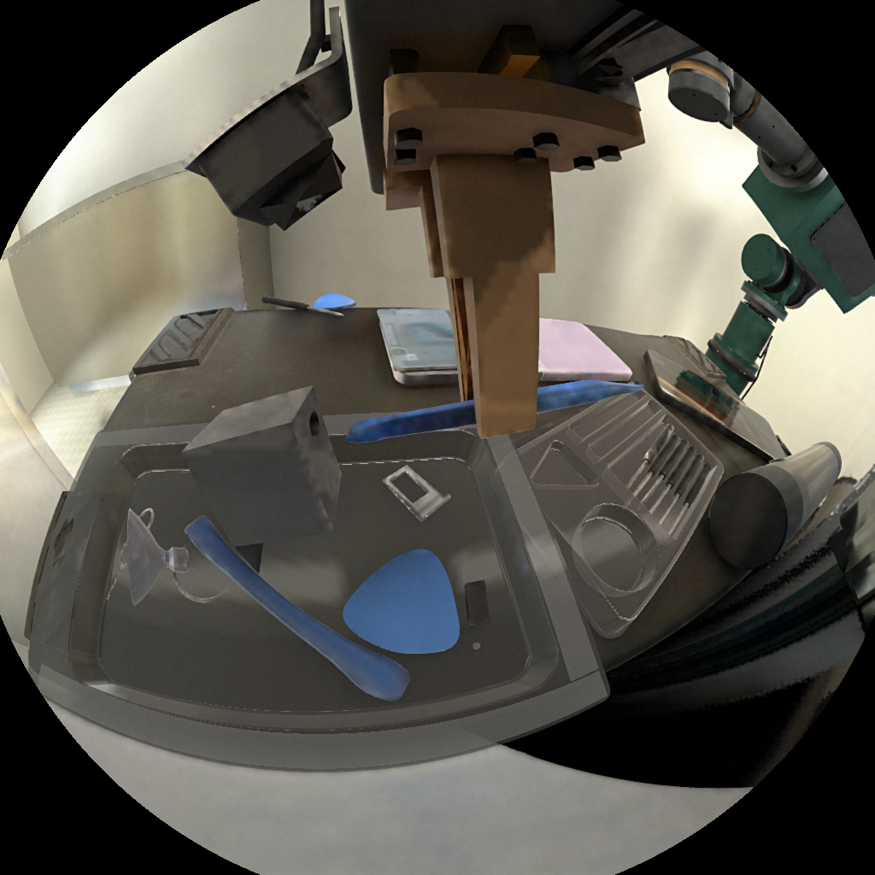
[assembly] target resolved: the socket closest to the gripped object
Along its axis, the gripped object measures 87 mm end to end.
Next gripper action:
Move the gripped object 4.0 mm up in the image and 2.6 mm toward the camera. Then slide it straight in.
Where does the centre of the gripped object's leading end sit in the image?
x=347, y=433
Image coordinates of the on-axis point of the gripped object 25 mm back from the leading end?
x=445, y=415
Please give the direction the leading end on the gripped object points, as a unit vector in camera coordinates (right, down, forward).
[-0.98, 0.19, -0.08]
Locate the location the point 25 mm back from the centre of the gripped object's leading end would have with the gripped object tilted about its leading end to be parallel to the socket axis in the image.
x=444, y=412
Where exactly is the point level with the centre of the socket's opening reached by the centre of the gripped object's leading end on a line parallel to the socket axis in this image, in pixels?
x=320, y=439
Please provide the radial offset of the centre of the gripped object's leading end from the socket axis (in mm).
4.8
